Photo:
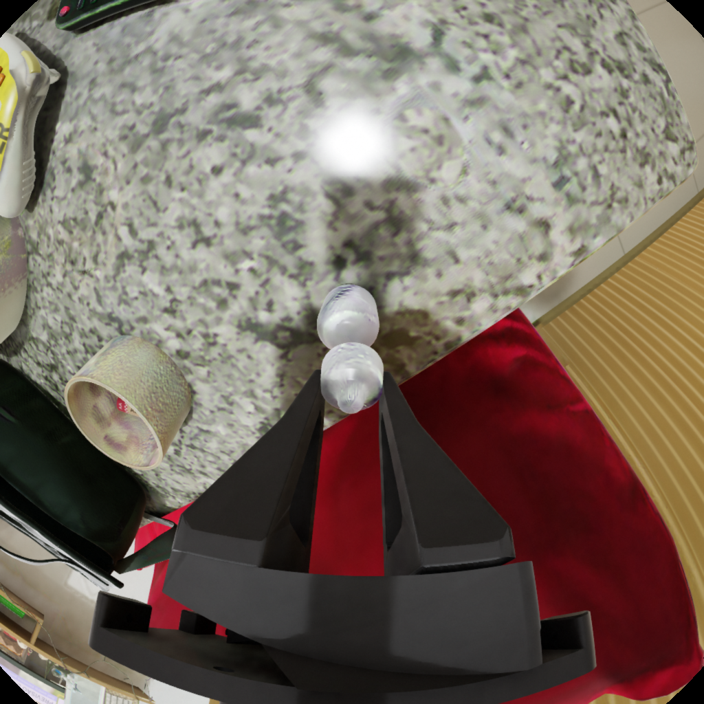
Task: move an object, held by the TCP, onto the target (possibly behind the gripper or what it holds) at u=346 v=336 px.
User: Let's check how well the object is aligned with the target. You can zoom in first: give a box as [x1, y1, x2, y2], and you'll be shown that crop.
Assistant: [280, 290, 440, 450]
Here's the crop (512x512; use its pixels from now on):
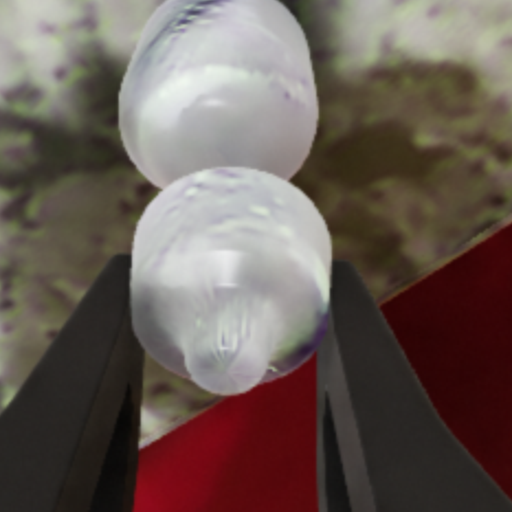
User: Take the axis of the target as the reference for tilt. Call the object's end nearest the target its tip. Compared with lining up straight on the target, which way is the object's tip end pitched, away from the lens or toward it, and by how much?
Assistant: Toward the lens, 3.2°
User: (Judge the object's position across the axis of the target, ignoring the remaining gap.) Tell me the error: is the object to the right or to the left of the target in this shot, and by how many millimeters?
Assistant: To the right, 3 millimeters
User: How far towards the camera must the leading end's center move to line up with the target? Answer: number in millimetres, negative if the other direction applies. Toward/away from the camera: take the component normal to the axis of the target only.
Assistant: -2
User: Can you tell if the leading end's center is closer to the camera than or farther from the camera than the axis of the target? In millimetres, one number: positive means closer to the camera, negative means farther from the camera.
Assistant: +2
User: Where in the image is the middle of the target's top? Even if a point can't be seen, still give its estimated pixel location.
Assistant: x=214, y=146
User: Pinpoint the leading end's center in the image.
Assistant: x=232, y=244
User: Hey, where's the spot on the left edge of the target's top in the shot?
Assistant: x=153, y=141
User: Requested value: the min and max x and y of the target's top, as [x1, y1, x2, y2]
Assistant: [154, 92, 274, 198]
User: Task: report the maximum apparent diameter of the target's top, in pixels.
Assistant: 121
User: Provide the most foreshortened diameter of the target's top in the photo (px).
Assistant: 105
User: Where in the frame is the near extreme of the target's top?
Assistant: x=218, y=92
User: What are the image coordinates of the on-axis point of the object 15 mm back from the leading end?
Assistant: x=228, y=332
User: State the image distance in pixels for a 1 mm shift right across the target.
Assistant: 7.2
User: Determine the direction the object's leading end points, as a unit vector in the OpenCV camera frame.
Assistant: [0.03, -0.58, 0.81]
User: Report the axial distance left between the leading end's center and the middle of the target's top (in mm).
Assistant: 27
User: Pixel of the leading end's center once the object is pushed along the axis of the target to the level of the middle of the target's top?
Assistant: x=239, y=133
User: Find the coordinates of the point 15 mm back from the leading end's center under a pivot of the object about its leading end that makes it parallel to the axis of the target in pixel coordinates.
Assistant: x=227, y=326
